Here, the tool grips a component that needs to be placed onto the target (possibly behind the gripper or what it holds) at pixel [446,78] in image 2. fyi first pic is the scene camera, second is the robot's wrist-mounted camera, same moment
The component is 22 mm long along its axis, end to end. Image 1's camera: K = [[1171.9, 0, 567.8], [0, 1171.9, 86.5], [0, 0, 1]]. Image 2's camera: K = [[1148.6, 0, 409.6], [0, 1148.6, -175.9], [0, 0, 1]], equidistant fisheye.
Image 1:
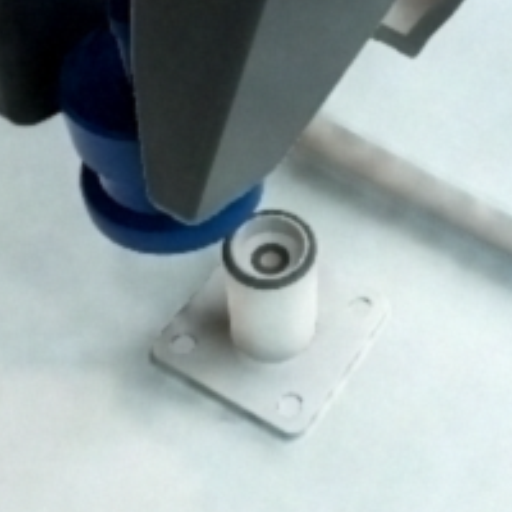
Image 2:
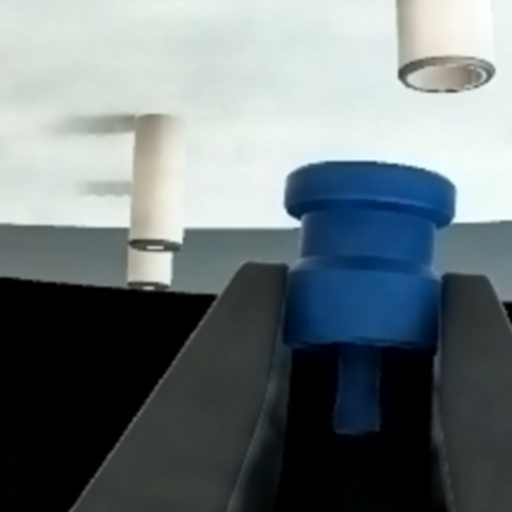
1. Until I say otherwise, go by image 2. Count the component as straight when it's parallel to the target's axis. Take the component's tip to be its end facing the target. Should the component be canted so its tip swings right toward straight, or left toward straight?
Left
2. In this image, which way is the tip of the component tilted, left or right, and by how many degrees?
Right, 4 degrees
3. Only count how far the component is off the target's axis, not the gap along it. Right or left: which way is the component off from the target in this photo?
It's off to the left.
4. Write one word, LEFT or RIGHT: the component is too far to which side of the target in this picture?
LEFT
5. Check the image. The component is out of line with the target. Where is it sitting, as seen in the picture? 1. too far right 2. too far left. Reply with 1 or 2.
2
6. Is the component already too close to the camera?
No
